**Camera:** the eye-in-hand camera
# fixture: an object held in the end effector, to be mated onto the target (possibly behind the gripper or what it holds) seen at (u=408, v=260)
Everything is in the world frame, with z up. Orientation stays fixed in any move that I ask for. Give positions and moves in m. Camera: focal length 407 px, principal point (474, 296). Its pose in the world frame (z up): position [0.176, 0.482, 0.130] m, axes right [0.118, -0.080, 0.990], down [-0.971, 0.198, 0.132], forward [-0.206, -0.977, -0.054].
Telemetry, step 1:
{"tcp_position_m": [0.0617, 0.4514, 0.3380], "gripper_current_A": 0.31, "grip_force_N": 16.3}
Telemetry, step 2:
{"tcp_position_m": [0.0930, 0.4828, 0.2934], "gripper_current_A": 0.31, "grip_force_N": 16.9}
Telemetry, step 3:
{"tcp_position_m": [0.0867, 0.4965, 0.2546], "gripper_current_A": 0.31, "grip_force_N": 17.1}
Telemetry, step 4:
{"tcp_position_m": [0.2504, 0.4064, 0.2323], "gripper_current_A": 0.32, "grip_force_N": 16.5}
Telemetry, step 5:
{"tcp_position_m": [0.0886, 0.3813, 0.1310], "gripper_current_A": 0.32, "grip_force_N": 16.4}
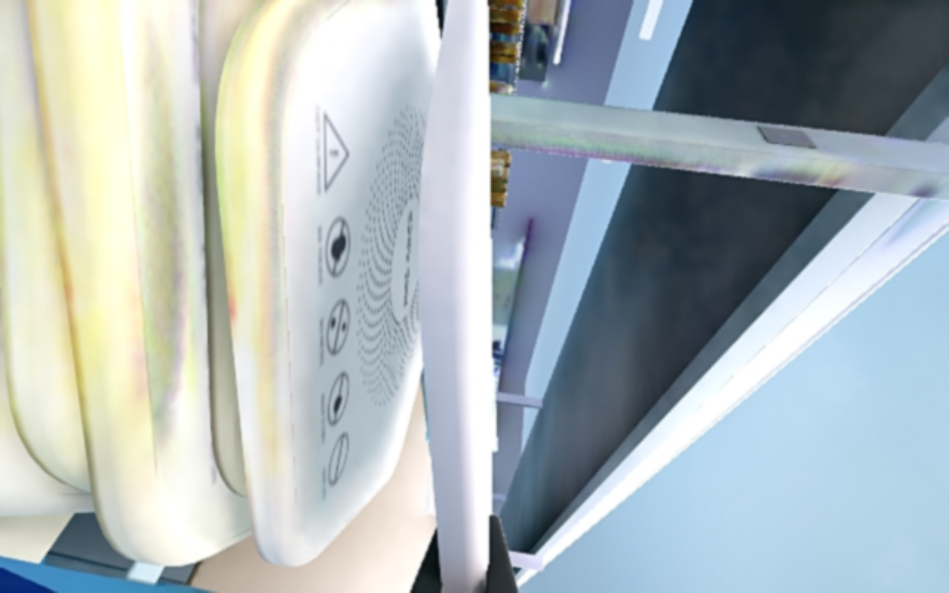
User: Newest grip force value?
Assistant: 16.4 N

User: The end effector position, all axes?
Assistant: [0.0886, 0.3813, 0.1310]
